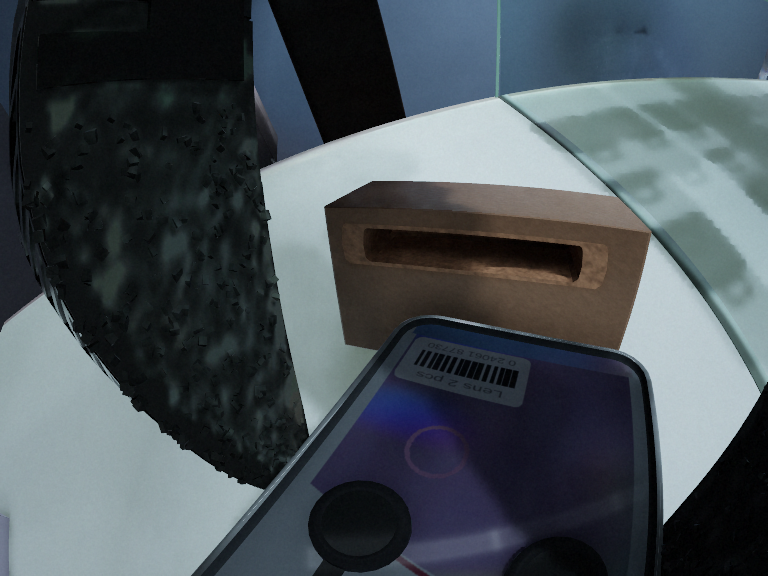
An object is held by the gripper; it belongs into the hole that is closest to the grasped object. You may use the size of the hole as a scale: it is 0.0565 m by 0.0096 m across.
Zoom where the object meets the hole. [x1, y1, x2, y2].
[270, 106, 740, 576]
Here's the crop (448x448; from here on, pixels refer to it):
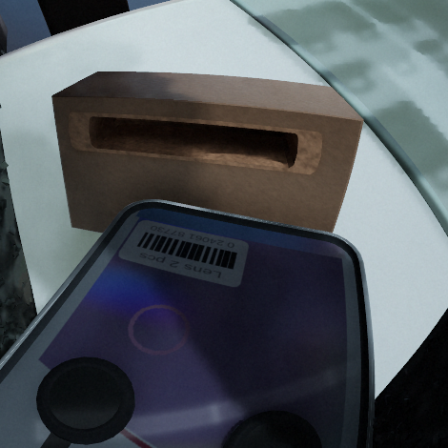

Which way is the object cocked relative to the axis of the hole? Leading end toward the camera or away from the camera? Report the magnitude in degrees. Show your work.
Leading end at (243,228)
30 mm back along its center line: (214,335)
If it were straight, that would be at (232,337)
The difference has a component of 2.3 px away from the camera
At about 3.54 px/mm, that's 2.3 / 3.54 = 0.6 mm
Its rear end leans asin(0.6 / 30) = 1° that way, so its leading end points toward the camera
Answer: toward, 1°

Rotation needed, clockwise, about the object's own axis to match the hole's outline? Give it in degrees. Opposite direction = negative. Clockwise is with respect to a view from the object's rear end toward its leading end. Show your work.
Across its leading end, its midline runs from (148,208) to (339,246)
Matched to the hole, that would run from (148,209) to (339,245)
So it's rolled about 1° clockwise
Answer: -1

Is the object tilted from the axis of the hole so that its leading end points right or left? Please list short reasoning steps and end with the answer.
Leading end at (243,228)
30 mm back along its center line: (214,335)
If it were straight, that would be at (232,337)
The difference has a component of 17.8 px left
At about 5.94 px/mm, that's 17.8 / 5.94 = 3.0 mm
Its rear end leans asin(3.0 / 30) = 6° that way, so its leading end points right
Answer: right

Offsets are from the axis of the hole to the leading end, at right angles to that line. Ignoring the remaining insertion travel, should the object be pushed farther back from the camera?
No.

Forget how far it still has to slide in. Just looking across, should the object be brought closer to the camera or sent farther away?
closer
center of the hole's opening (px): (189,140)
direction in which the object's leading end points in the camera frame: [0.45, -0.46, 0.76]
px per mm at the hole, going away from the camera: 3.6
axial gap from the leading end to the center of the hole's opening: 16.4 mm
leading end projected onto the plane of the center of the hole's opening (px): (245,191)
